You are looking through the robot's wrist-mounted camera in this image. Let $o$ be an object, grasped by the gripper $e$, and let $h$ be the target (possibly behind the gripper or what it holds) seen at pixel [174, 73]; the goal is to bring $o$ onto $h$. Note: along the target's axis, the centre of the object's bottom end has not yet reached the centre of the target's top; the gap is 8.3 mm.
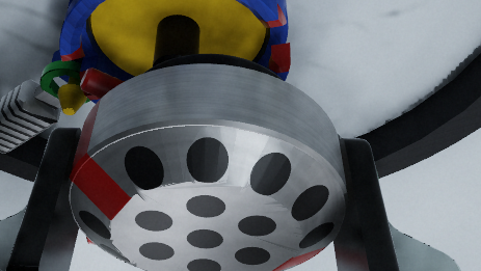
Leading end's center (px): (211, 120)
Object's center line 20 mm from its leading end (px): (207, 182)
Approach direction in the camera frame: [0.03, -0.78, 0.63]
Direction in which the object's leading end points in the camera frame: [0.05, -0.71, 0.71]
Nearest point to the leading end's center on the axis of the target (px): (172, 98)
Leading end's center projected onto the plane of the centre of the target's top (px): (211, 96)
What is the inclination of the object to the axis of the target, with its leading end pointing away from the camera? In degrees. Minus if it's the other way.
+6
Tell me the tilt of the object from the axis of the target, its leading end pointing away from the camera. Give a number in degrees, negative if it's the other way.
+6
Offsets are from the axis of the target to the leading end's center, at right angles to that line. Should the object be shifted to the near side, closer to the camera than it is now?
Yes
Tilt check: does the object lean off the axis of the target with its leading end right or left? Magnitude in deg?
1 degree right
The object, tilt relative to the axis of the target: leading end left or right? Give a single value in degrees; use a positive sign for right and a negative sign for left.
+1
